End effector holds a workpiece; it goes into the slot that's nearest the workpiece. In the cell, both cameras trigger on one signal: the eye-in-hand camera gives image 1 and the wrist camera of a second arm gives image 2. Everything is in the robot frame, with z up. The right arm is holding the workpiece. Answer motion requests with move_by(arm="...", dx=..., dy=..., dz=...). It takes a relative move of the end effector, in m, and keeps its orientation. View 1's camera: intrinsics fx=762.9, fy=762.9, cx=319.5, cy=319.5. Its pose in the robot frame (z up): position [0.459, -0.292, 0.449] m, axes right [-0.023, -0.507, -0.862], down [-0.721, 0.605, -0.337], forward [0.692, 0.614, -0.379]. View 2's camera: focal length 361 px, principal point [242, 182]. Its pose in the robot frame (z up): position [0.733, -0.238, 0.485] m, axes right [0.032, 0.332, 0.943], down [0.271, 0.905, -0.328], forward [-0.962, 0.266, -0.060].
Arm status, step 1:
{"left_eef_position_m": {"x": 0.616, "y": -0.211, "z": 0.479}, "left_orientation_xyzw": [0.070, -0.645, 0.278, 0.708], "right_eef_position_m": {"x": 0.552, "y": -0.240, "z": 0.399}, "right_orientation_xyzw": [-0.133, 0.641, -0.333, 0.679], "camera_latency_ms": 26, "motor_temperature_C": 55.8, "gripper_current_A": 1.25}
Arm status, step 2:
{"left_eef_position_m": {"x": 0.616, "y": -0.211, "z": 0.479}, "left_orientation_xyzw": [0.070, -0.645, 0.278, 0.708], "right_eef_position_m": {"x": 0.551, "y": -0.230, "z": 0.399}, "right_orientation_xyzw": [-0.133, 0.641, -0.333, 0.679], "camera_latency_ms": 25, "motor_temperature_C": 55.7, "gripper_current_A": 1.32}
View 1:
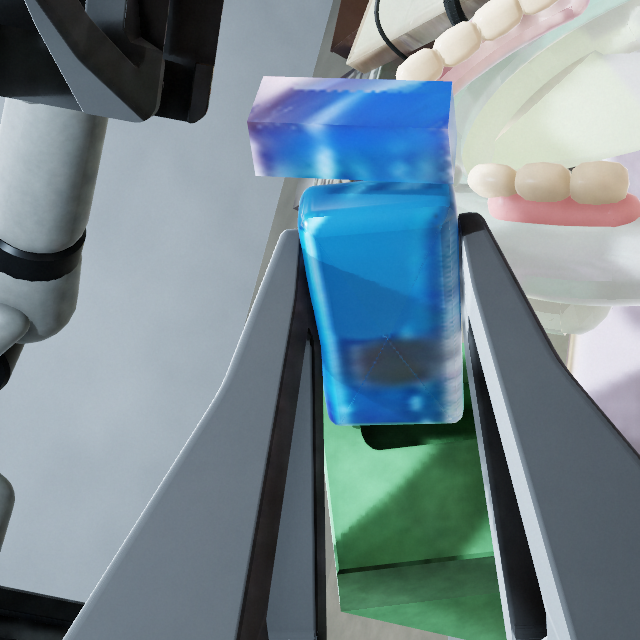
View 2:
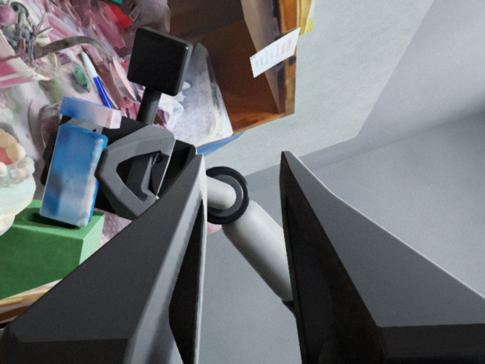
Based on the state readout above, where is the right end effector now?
{"x": 0.551, "y": -0.230, "z": 0.399}
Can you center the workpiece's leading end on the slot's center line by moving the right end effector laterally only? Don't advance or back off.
move_by(arm="right", dx=-0.001, dy=-0.004, dz=-0.006)
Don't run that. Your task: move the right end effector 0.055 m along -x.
move_by(arm="right", dx=-0.055, dy=0.000, dz=0.000)
